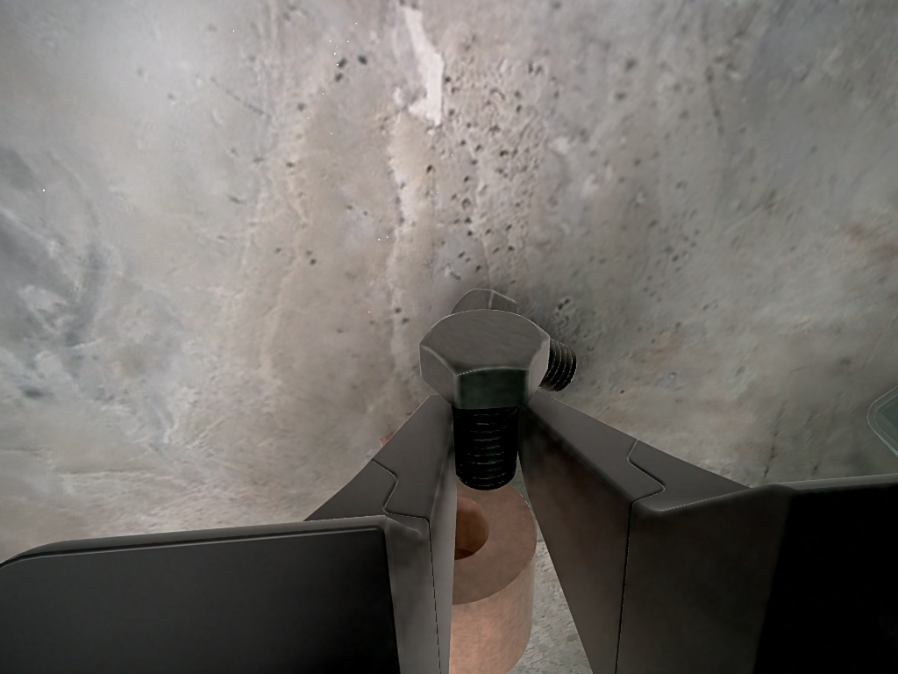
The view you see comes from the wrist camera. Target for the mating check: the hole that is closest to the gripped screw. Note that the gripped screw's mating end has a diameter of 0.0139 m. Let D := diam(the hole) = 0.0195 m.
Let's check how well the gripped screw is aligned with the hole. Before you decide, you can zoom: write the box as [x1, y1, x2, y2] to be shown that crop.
[270, 214, 730, 674]
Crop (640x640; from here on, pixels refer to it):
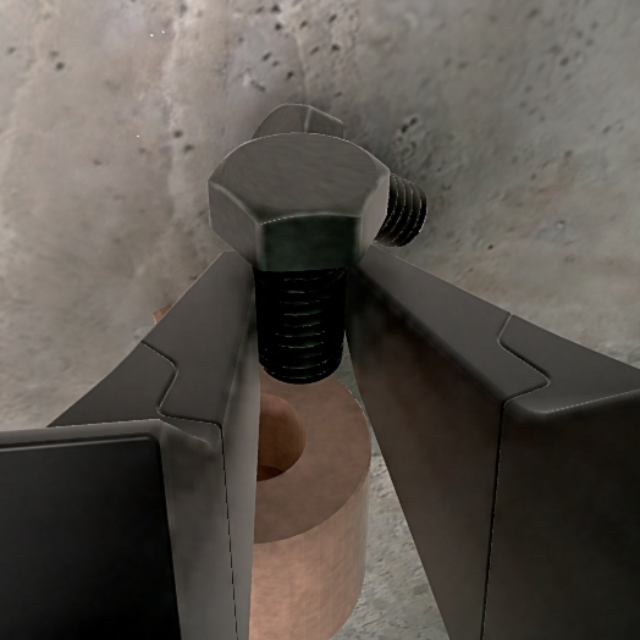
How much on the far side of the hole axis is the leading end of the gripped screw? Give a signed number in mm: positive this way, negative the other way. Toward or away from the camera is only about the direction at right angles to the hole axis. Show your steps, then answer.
Leading end at (300, 355), hole at (251, 434)
Gap along the axis ≈ 22.0 mm
Pushed straight in, it lands at (301, 451)
Its miss has a component of 19.2 px towards the camera
Scale that way ≈ 4.74 px/mm
Offset = 19.2 / 4.74 = 4.1 mm
Final answer: -4.1
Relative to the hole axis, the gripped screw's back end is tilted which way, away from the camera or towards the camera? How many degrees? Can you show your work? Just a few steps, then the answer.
Leading end at (300, 355)
30 mm back along its center line: (300, 192)
If it were straight, that would be at (297, 190)
The difference has a component of 1.6 px towards the camera
At about 3.85 px/mm, that's 1.6 / 3.85 = 0.4 mm
Its back end leans asin(0.4 / 30) = 1° that way, so its leading end points away from the camera
Final answer: 1° towards
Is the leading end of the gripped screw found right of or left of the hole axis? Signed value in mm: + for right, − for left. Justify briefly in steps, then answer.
Leading end at (300, 355), hole at (251, 434)
Gap along the axis ≈ 22.0 mm
Pushed straight in, it lands at (301, 451)
Its miss has a component of 49.6 px right
Scale that way ≈ 5.78 px/mm
Offset = 49.6 / 5.78 = 8.6 mm
Final answer: 8.6
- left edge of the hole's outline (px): (195, 436)
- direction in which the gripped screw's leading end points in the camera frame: [0.03, 0.86, 0.50]
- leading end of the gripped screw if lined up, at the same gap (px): (245, 339)
